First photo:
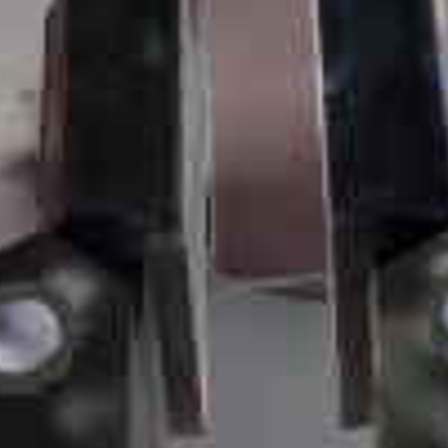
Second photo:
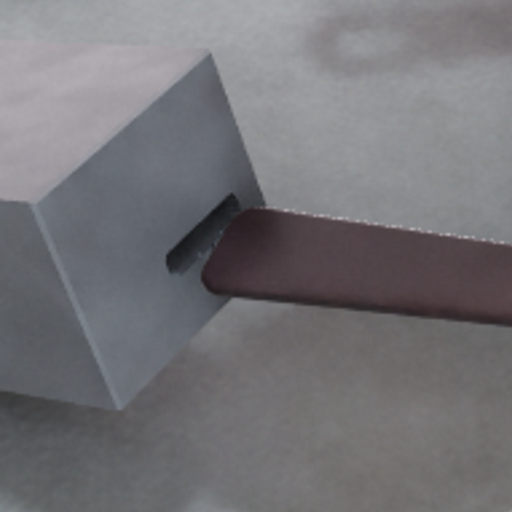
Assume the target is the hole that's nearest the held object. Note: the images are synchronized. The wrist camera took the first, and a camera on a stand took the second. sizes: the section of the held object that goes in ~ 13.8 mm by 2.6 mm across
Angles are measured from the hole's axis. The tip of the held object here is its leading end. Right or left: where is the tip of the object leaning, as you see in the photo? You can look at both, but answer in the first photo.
right
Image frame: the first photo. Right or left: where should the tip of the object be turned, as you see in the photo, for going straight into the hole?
left
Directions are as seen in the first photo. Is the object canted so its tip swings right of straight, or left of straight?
Right
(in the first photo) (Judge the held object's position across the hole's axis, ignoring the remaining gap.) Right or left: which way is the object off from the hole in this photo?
It's off to the right.
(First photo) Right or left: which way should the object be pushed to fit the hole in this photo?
It should be pushed to the left.
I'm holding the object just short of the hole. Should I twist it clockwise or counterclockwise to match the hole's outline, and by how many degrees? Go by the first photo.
Clockwise, 12 degrees.
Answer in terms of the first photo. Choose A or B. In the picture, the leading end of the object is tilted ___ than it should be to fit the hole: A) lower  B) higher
A
